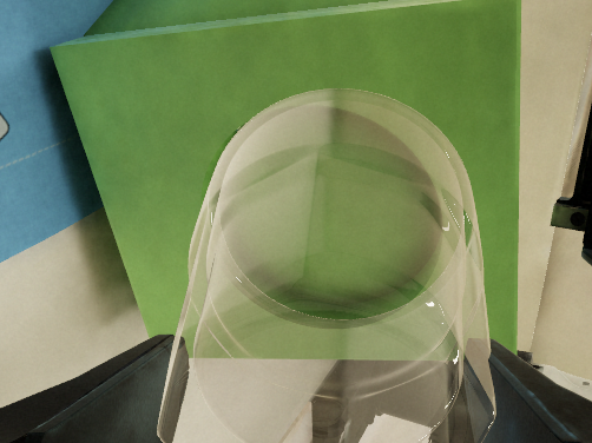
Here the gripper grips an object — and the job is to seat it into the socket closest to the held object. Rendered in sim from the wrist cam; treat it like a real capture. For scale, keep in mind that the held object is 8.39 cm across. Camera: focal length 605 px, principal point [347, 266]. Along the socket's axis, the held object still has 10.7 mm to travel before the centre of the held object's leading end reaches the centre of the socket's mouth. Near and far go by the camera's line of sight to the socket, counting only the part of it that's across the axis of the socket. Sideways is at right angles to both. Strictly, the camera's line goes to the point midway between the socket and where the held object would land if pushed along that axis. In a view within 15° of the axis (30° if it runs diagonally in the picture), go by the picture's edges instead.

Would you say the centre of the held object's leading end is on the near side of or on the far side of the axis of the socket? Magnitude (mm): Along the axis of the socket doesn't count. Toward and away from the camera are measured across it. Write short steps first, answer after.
Leading end at [340, 219], socket at [318, 228]
Gap along the axis ≈ 10.7 mm
Pushed straight in, it lands at [346, 205]
Its miss has a component of 32.1 px to the near side
Scale that way ≈ 2.6 px/mm
Offset = 32.1 / 2.6 = 12.3 mm
Answer: 12.3 mm to the near side
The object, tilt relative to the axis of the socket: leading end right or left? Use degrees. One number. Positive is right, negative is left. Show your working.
Leading end at [340, 219]
50 mm back along its center line: [333, 307]
If it were straight, that would be at [304, 304]
The difference has a component of 27.5 px right
At about 4.0 px/mm, that's 27.5 / 4.0 = 6.9 mm
Its back end leans asin(6.9 / 50) = 8° that way, so its leading end points left
Answer: -8
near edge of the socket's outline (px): [367, 118]
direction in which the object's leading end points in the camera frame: [0.03, -0.51, 0.86]
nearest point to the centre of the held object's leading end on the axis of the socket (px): [311, 242]
